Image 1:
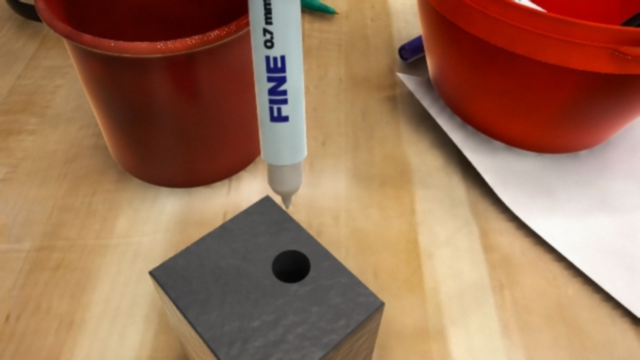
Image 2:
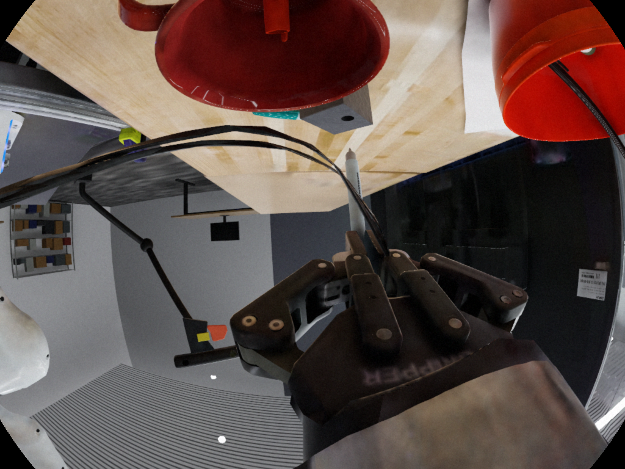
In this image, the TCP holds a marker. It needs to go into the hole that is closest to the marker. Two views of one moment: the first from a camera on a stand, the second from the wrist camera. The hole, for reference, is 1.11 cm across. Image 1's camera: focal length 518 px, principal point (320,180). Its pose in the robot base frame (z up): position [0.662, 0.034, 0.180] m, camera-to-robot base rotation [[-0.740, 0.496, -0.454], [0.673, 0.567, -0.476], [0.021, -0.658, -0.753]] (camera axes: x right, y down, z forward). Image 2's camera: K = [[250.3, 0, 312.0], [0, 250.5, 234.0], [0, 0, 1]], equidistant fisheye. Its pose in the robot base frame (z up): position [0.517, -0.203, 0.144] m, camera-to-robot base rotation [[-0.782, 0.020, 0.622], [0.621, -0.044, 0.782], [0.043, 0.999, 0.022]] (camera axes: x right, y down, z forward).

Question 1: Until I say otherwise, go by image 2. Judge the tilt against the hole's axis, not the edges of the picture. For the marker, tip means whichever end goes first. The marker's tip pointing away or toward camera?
away

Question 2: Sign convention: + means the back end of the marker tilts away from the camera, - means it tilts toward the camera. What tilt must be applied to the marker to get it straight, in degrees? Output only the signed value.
+19

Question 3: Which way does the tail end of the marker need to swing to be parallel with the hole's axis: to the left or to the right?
left
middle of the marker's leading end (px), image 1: (287,208)
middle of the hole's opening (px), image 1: (291,266)
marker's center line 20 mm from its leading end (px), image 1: (282,134)
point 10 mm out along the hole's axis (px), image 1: (290,246)
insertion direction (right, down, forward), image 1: [-0.02, 0.66, 0.75]
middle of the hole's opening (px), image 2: (347,118)
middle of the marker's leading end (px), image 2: (349,148)
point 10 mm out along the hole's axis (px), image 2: (348,129)
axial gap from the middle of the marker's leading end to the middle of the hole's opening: 27.1 mm
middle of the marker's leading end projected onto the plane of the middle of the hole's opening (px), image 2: (347,118)
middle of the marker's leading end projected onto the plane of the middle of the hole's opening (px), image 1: (289,267)
